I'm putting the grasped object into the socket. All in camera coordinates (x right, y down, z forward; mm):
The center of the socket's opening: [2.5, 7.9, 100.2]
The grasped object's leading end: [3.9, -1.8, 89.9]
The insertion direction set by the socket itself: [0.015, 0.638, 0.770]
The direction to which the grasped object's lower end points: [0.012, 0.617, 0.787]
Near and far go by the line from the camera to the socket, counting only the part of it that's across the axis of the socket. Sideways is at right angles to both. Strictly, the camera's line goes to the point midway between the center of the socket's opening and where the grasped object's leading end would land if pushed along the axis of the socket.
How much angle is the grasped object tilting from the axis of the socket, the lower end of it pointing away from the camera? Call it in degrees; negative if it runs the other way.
2
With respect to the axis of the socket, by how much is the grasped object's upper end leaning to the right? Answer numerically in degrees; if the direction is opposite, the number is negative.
0
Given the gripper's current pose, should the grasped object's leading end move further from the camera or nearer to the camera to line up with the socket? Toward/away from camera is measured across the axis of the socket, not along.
Nearer
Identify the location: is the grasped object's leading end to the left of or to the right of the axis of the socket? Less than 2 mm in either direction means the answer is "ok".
ok
